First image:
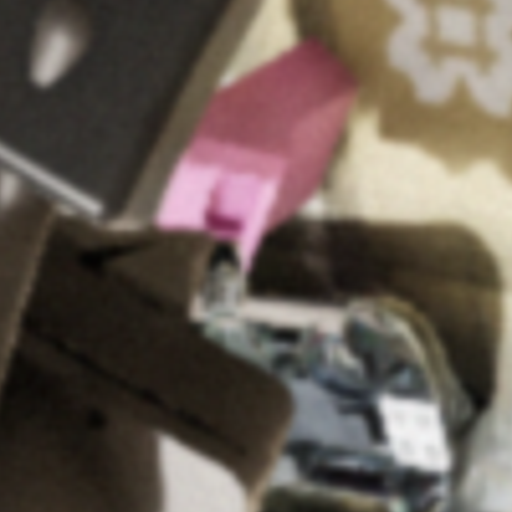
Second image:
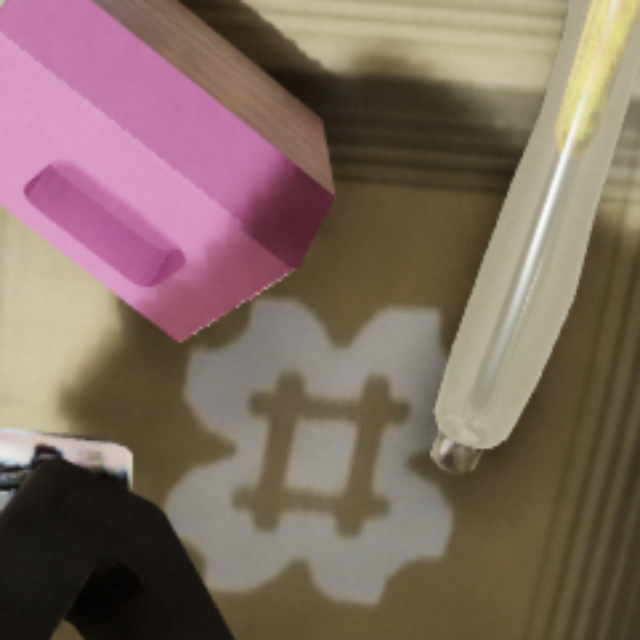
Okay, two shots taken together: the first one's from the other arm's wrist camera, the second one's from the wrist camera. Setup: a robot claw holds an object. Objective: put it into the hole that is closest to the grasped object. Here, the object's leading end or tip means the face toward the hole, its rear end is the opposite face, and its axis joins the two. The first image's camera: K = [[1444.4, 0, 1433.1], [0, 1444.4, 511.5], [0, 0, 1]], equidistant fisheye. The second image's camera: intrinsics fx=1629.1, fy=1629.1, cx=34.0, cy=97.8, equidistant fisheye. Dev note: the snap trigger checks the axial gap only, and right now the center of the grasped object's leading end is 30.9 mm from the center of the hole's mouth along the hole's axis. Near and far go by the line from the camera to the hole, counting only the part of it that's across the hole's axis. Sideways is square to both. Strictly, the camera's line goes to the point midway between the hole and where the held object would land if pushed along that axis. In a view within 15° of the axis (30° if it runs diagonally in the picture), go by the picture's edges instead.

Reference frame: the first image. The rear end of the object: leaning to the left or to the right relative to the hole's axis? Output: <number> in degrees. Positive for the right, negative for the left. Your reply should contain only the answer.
-13
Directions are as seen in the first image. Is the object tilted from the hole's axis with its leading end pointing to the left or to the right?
Right
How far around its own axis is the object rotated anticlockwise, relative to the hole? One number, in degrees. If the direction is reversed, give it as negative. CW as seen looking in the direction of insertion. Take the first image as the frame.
21
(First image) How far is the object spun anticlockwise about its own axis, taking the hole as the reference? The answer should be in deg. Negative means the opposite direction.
21
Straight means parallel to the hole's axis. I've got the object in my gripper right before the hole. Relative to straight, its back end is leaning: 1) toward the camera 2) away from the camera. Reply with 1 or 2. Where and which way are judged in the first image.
1
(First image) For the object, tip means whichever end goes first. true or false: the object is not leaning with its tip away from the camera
false
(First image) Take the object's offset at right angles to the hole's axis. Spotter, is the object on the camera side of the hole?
Yes
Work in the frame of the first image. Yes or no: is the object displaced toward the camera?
Yes
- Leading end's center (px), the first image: (224, 270)
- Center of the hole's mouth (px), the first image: (231, 203)
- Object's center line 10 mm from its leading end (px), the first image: (214, 285)
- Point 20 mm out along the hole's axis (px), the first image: (228, 260)
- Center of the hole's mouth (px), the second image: (104, 224)
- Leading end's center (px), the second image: (39, 459)
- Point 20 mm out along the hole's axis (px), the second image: (24, 352)
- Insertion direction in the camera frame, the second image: [0.47, -0.67, 0.58]
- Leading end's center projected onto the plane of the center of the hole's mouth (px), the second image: (163, 252)
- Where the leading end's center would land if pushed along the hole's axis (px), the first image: (228, 180)
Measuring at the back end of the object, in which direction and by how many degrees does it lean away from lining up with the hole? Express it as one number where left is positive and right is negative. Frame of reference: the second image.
-23°
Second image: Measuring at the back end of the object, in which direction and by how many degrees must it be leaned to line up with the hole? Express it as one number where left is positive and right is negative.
+23°
